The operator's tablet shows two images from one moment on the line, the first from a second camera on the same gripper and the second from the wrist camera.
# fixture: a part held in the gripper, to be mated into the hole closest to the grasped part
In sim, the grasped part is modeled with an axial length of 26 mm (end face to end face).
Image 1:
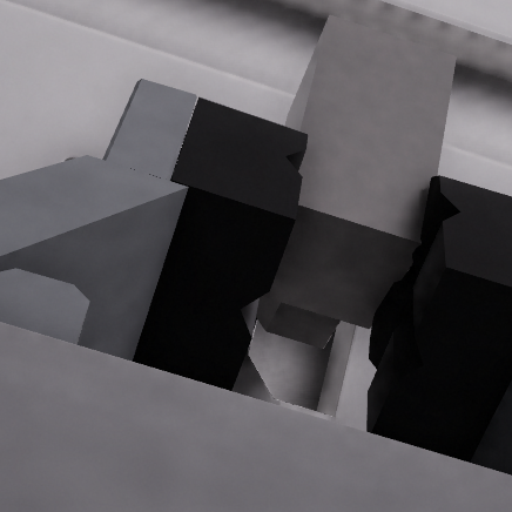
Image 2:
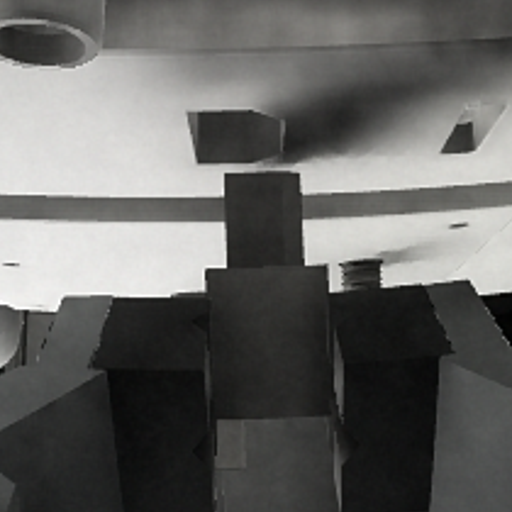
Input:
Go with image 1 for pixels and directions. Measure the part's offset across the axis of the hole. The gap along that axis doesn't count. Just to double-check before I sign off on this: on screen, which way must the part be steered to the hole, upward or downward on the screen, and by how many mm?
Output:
Downward, 3.9 mm

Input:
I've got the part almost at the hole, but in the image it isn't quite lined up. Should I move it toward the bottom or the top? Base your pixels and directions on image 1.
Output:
bottom

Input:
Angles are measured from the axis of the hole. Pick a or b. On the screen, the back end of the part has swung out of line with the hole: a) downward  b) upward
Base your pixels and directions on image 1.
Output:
b

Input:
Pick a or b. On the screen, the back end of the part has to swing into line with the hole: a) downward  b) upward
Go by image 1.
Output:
a

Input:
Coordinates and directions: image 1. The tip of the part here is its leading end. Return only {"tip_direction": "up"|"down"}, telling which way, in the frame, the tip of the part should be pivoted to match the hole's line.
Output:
{"tip_direction": "up"}

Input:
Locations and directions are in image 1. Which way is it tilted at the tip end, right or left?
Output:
left

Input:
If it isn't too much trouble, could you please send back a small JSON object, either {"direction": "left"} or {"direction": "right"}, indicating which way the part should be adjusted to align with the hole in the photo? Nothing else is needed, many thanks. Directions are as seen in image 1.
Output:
{"direction": "right"}

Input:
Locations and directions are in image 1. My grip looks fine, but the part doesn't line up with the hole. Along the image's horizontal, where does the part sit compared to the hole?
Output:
To the left of it.
